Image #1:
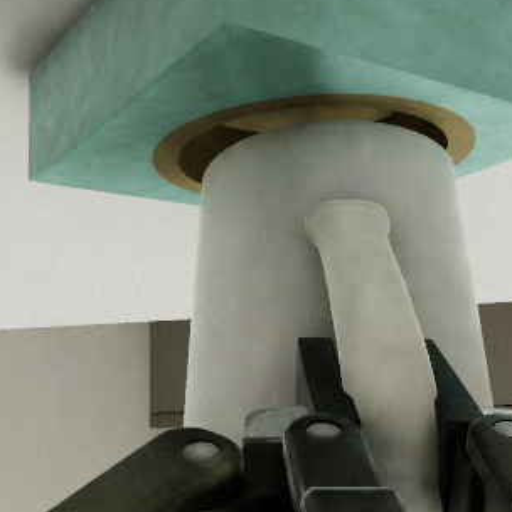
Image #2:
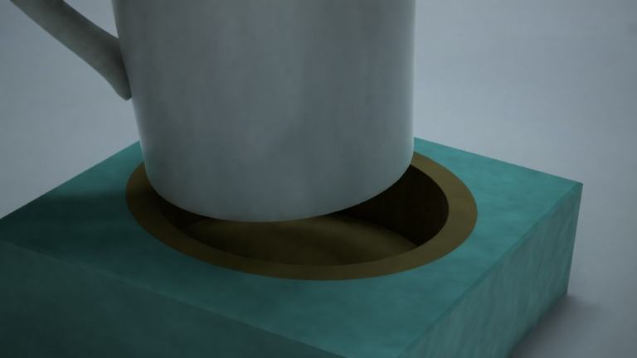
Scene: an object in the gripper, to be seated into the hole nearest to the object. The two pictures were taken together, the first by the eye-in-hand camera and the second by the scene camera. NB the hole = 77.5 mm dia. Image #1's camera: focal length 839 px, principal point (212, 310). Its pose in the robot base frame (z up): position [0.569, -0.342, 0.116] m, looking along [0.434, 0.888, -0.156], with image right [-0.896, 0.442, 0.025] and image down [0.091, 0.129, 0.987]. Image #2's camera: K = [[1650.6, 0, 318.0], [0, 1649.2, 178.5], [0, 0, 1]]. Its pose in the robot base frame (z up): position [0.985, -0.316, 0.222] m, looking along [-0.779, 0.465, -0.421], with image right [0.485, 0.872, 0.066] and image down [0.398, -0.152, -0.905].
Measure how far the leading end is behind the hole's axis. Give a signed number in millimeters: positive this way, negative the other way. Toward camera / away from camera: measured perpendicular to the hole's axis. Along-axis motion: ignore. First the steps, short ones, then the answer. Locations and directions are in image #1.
Image #1: leading end at (325, 181), hole at (310, 158)
Image #2: leading end at (280, 159), hole at (302, 196)
Let g be the gap along the axis, d the offset away from image #1's camera, and s the offset to the right in image #1
s ≈ 4.0 mm
In image #1 it looks 6.5 mm out along the axis: 0.95 g + 0.32 d = 6.5
In image #2 it looks -6.4 mm across the axis (right is positive): 0.98 d - 0.21 s = -6.4
Solving: g = 8.8 mm, d = -5.7 mm
Answer: -5.7
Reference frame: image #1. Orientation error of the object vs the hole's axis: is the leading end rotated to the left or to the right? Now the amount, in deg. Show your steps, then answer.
Leading end at (325, 181)
30 mm back along its center line: (329, 281)
If it were straight, that would be at (330, 284)
The difference has a component of 1.0 px to the left
At about 3.68 px/mm, that's 1.0 / 3.68 = 0.3 mm
Its back end leans asin(0.3 / 30) = 1° that way, so its leading end points to the right
Answer: 1° right
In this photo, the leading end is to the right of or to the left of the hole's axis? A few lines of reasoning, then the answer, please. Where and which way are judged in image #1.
Leading end at (325, 181), hole at (310, 158)
Gap along the axis ≈ 8.8 mm
Pushed straight in, it lands at (324, 151)
Its miss has a component of 14.1 px to the right
Scale that way ≈ 3.51 px/mm
Offset = 14.1 / 3.51 = 4.0 mm
Answer: right
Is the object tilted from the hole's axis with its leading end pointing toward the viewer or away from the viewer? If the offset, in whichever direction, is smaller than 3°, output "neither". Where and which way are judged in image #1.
away
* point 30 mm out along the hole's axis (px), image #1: (315, 259)
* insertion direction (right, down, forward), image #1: [-0.03, -0.99, 0.16]
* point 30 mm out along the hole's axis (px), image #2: (309, 90)
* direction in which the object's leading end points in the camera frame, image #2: [0.07, 0.89, 0.45]
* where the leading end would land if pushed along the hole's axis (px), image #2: (278, 190)
